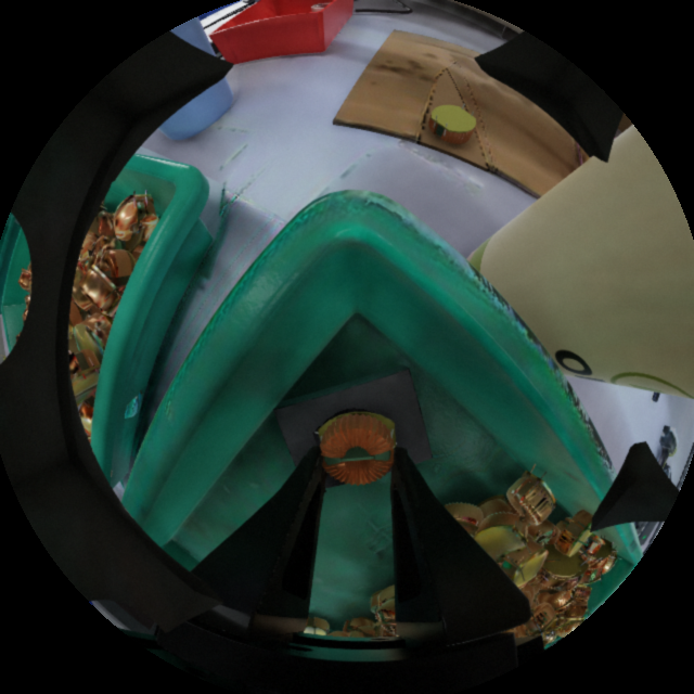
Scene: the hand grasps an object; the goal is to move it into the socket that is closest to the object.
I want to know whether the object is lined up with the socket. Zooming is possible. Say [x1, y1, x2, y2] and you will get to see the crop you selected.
[290, 350, 460, 520]
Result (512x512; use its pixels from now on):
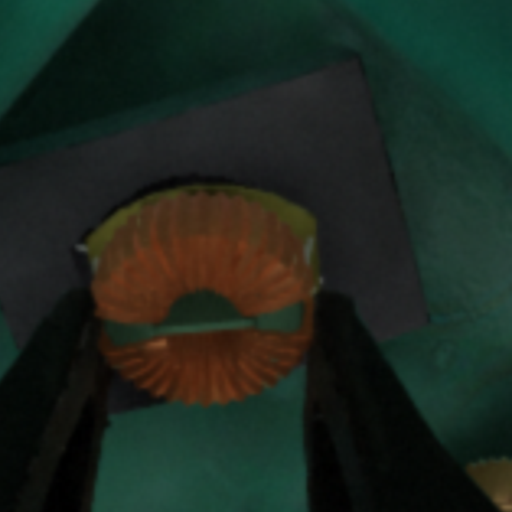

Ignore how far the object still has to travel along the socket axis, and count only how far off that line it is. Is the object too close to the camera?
Yes.

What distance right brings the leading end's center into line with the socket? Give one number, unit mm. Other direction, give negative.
-1

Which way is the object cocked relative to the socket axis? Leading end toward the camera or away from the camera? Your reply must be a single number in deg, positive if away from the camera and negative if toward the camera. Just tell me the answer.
-9

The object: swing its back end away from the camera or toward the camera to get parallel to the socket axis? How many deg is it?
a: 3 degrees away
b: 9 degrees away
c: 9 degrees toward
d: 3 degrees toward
c

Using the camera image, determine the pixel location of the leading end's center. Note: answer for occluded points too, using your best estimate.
(203, 268)

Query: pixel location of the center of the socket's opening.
(196, 270)

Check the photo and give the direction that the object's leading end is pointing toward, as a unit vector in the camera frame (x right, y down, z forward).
[0.07, -0.18, 0.98]

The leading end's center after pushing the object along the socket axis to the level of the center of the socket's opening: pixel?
(203, 258)
